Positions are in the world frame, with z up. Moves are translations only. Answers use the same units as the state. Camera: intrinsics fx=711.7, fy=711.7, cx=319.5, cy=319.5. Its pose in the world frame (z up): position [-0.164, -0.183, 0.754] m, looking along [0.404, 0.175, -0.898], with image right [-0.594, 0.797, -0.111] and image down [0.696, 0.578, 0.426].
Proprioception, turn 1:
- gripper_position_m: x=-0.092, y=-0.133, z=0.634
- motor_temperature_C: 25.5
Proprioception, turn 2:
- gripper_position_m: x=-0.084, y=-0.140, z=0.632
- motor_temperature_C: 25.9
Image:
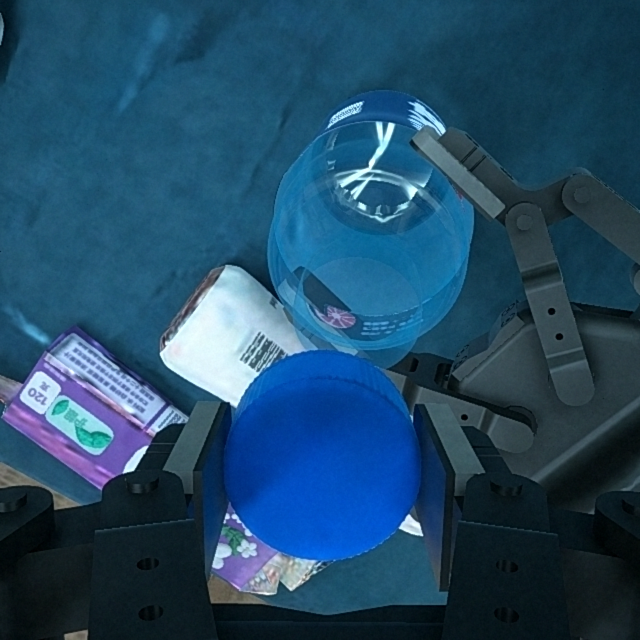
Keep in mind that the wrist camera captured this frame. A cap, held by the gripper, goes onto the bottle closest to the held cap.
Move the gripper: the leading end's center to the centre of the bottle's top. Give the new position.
x=-0.098, y=-0.144, z=0.598

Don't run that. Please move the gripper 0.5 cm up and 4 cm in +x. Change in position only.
x=0.040, y=0.000, z=0.005

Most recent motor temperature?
25.9 C
